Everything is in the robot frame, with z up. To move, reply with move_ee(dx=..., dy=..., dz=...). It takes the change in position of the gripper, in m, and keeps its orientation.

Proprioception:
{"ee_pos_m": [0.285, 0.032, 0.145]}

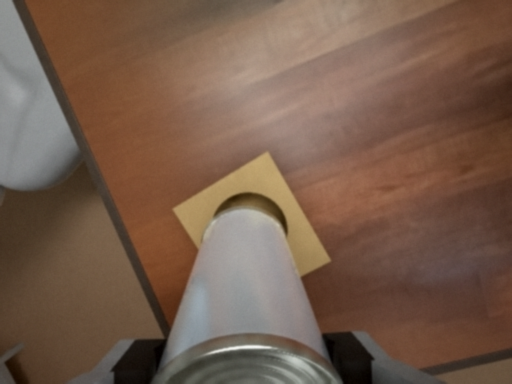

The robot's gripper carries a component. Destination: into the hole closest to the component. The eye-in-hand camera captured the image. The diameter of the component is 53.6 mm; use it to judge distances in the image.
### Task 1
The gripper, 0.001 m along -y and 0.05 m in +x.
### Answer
move_ee(dx=0.050, dy=-0.001, dz=0.000)
